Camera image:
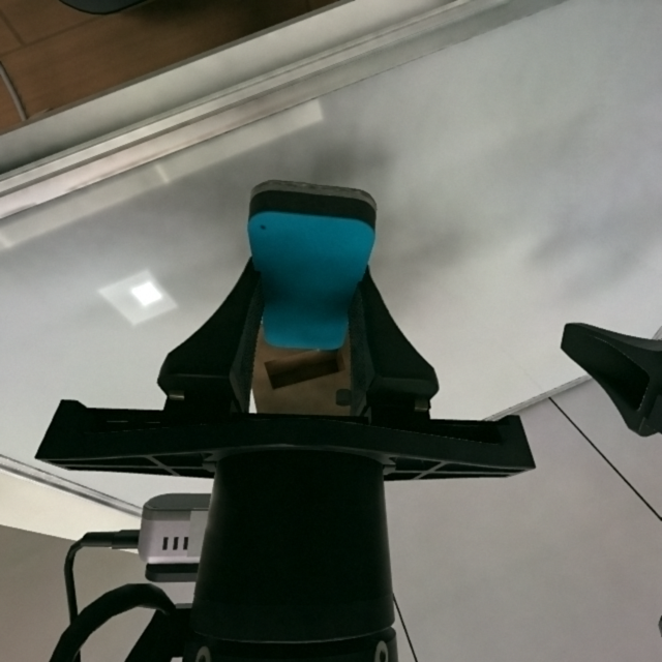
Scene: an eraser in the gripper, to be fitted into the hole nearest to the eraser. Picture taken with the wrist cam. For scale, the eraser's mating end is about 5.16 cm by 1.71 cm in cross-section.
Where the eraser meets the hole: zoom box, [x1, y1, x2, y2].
[120, 120, 460, 460]
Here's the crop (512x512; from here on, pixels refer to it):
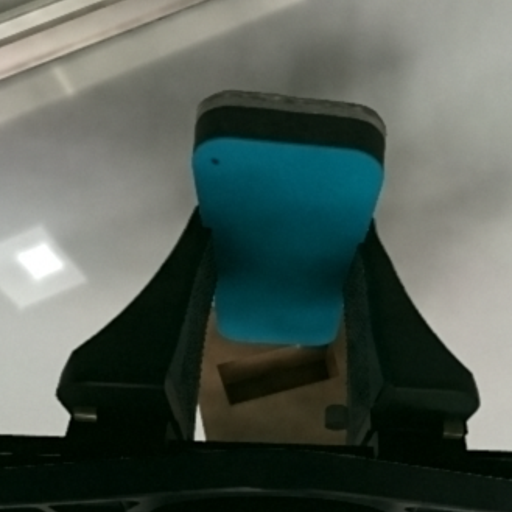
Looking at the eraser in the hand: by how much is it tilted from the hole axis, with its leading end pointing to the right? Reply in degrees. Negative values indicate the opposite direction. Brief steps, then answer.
Leading end at (277, 326)
50 mm back along its center line: (282, 260)
If it were straight, that would be at (278, 263)
The difference has a component of 4.2 px to the right
At about 2.87 px/mm, that's 4.2 / 2.87 = 1.5 mm
Its tail end leans asin(1.5 / 50) = 2° that way, so its leading end points to the left
=> -2
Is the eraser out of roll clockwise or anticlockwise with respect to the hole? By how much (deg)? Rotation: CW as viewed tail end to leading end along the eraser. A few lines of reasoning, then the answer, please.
Across its leading end, its midline runs from (235, 323) to (319, 329)
Matched to the hole, that would run from (236, 335) to (317, 317)
So it's rolled about 18° clockwise
=> clockwise, 18°
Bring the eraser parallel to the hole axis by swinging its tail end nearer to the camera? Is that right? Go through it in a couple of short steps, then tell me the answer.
If it were straight, the eraser would be seen about 26° from end-on
It's seen about 28° from end-on
Its tail end leans 28 - 26 = 2° further from the camera, so its leading end points nearer to the camera
=> yes
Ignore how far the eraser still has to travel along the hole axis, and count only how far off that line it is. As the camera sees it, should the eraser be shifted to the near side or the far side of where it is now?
the near side
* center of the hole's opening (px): (280, 370)
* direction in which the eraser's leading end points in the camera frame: [-0.10, 0.48, 0.87]
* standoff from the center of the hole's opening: 20.9 mm
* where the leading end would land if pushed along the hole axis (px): (277, 346)
